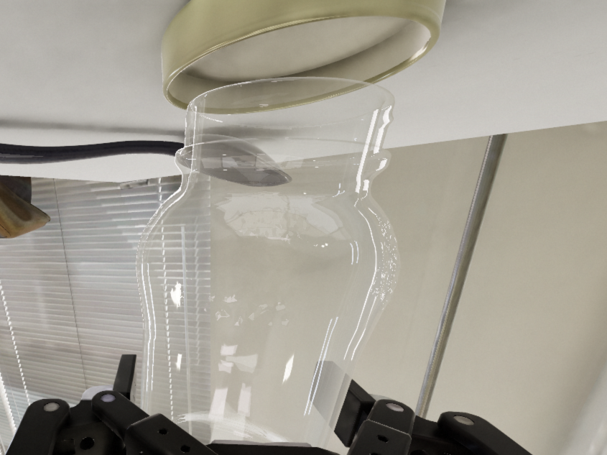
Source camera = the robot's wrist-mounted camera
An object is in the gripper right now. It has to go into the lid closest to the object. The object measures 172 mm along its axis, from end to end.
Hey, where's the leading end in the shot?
x=282, y=107
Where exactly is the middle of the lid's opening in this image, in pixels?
x=282, y=80
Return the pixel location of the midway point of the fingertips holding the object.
x=219, y=362
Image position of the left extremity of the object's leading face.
x=189, y=110
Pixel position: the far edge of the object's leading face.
x=281, y=126
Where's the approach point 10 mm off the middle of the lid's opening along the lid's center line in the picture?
x=279, y=123
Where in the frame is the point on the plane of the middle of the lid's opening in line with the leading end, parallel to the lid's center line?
x=283, y=91
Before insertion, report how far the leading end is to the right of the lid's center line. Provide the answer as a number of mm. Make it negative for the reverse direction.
+0.5
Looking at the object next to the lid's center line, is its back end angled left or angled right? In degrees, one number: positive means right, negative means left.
-7
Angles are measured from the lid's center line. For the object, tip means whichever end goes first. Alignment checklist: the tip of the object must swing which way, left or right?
left
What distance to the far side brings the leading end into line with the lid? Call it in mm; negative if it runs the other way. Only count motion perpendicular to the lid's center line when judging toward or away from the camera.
-11.1
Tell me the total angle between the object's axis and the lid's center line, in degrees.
7
